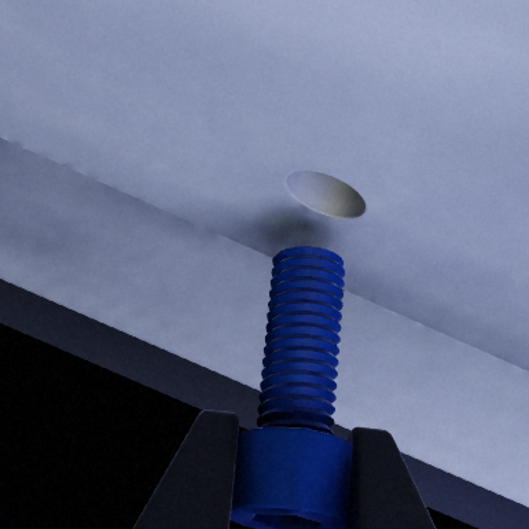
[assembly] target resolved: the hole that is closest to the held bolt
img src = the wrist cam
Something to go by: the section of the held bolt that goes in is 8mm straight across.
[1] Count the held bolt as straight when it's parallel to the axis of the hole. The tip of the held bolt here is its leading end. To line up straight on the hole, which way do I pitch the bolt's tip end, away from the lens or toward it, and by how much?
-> Toward the lens, 3°
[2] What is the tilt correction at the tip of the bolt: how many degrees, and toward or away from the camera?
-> 3° toward the camera
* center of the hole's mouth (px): x=325, y=196
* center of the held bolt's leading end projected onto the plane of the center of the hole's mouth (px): x=327, y=216
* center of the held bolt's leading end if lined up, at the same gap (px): x=305, y=243
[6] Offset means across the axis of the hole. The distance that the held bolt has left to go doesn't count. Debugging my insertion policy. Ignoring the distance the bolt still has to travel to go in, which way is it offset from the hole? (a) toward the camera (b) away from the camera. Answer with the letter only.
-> b
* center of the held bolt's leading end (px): x=309, y=262
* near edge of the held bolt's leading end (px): x=315, y=246
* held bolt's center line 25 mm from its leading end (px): x=289, y=487
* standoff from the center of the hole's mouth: 6 mm
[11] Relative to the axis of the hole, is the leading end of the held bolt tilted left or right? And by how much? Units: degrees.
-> left, 15°
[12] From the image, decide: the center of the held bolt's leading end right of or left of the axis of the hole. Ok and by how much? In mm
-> right, 1 mm
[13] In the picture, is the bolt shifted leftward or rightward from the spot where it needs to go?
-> It's shifted rightward.
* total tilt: 16°
